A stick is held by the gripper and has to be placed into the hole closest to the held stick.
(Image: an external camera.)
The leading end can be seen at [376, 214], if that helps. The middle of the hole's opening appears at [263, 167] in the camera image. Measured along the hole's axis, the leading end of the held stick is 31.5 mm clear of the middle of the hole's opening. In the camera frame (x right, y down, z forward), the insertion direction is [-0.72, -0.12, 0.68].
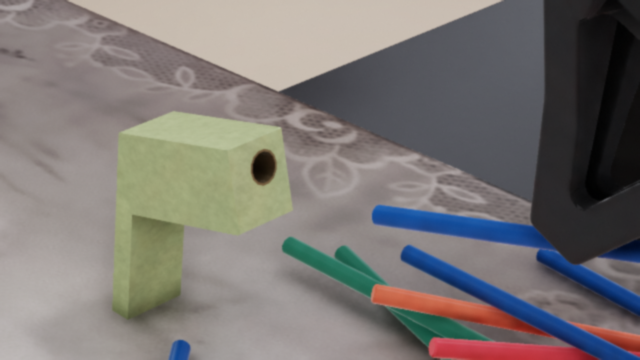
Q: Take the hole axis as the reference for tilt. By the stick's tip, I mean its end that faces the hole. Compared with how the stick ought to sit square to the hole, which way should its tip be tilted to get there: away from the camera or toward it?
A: Away from the camera
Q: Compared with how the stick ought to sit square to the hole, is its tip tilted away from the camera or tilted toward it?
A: Toward it
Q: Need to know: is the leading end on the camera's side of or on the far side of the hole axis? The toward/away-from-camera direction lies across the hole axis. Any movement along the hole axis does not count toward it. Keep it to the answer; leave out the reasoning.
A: far side
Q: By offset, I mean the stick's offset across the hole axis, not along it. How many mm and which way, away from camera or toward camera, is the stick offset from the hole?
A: 7.0 mm away from the camera.
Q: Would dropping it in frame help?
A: No
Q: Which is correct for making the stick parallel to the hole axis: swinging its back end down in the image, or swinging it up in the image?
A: down
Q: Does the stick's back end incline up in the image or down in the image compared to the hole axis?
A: up
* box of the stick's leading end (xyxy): [370, 204, 383, 225]
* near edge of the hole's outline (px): [252, 165]
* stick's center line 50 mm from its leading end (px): [561, 241]
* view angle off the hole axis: 45°
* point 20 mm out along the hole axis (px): [324, 177]
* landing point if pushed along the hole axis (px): [279, 197]
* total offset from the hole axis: 9.5 mm
